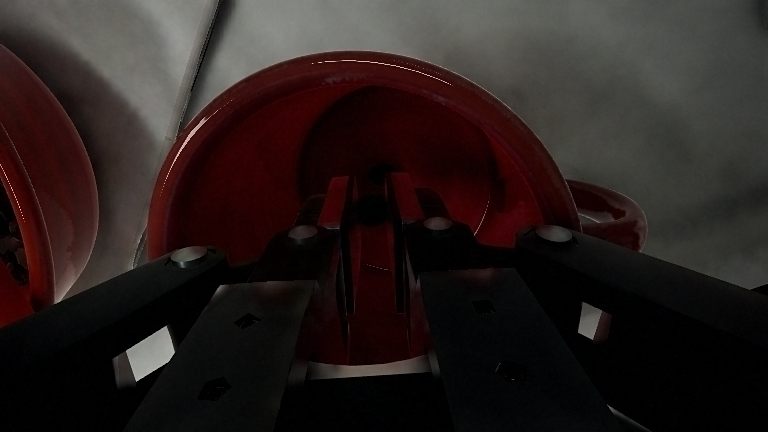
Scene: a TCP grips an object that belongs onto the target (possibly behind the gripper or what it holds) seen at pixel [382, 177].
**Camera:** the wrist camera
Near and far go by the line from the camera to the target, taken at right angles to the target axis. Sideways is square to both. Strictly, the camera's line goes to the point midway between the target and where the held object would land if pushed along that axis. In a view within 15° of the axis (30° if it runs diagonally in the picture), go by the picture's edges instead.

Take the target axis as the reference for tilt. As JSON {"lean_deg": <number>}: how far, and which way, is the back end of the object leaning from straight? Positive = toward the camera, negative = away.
{"lean_deg": 11}

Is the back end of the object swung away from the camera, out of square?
No

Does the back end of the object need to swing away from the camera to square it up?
Yes

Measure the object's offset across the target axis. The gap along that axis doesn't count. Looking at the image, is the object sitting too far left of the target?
No
